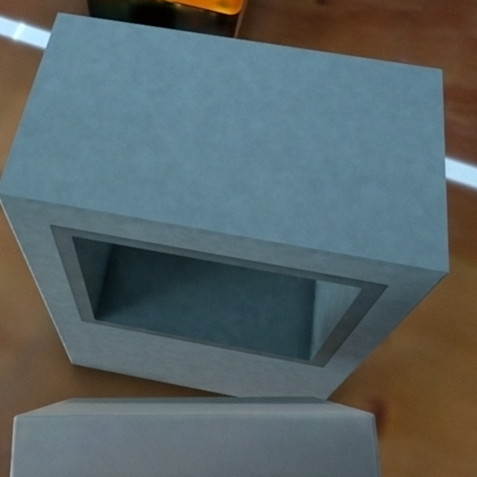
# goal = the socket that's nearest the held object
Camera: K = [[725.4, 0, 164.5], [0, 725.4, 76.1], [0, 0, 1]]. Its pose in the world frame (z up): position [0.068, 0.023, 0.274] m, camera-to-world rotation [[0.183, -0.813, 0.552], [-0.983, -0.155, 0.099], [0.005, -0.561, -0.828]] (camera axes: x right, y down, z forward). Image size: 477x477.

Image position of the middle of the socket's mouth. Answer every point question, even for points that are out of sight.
(206,306)
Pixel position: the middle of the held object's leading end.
(192,404)
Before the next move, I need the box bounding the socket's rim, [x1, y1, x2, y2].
[71, 235, 362, 361]
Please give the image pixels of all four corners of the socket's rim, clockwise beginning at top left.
(71,235), (362,288), (310,361), (94,319)
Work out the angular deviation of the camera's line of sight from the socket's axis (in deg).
73
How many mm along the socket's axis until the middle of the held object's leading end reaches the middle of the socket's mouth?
25.5 mm
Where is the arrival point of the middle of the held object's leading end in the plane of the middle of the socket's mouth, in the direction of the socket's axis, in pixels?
(211,280)
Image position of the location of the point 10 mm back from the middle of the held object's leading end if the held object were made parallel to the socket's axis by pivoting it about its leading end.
(184,459)
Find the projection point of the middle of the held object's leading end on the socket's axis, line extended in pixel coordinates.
(189,420)
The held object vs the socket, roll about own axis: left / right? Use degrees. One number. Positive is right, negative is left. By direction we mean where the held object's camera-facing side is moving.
-1
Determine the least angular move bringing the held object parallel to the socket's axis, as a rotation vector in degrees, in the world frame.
[0, 13, -11]
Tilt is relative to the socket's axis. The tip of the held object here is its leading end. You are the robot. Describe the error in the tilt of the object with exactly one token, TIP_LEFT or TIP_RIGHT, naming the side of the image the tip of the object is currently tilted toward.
TIP_LEFT
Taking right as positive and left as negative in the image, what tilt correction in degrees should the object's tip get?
11°
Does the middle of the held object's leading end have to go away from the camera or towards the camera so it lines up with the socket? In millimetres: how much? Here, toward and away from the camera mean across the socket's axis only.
18.9 mm away
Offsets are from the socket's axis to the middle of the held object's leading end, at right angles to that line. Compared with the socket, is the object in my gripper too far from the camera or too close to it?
It's too close to the camera.
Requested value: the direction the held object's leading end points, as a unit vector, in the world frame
[0.96, 0.19, 0.22]
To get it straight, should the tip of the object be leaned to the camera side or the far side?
Lean it 13° to the far side.
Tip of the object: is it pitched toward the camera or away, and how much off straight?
Toward, 13°
